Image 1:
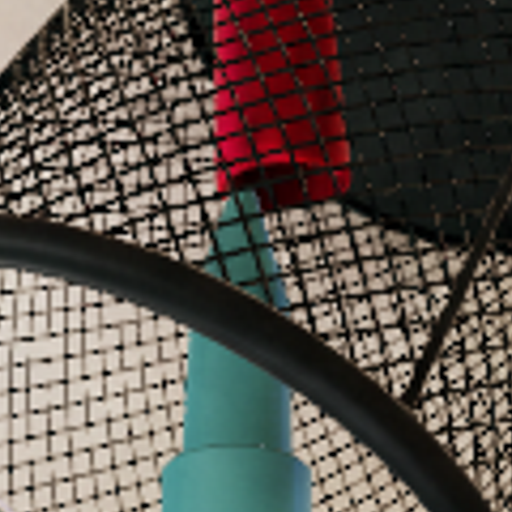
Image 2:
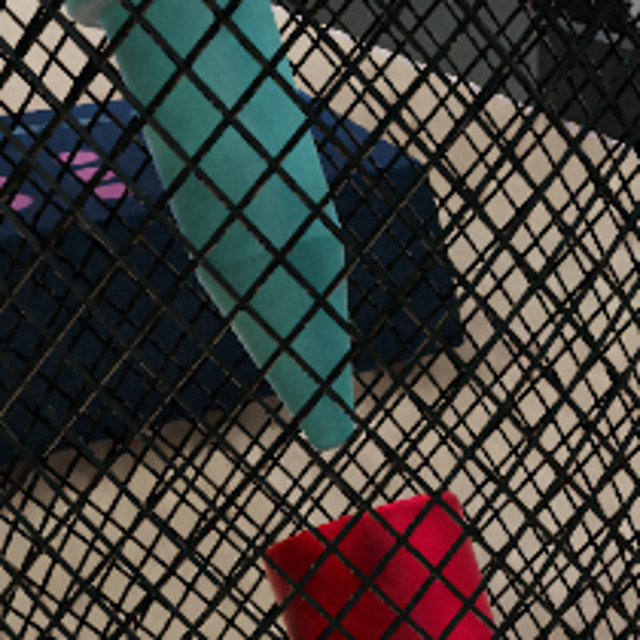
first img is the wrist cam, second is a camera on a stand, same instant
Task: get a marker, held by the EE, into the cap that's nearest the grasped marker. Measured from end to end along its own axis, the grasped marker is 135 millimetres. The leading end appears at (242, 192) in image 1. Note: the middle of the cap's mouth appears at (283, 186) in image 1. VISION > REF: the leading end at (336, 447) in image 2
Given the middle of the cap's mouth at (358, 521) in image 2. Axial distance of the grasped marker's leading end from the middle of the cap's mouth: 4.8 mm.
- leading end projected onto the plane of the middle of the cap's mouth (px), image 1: (240, 155)
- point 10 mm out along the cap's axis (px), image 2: (320, 406)
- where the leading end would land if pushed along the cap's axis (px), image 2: (356, 507)
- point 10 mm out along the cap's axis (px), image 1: (287, 261)
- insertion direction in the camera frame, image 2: [0.32, 0.95, -0.05]
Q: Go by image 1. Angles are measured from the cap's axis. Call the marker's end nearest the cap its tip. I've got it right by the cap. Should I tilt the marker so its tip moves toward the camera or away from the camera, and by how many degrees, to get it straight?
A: Tip toward the camera, 8°
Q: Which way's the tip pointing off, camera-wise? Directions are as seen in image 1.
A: Away from the camera.
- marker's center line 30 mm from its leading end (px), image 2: (203, 61)
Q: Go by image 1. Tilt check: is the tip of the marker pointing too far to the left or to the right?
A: right
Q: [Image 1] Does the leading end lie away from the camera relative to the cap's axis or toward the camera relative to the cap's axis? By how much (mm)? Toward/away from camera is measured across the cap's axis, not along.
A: toward, 9.8 mm
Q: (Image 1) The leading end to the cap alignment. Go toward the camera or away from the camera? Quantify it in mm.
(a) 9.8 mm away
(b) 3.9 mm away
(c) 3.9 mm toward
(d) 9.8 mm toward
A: a
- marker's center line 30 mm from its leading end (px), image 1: (238, 427)
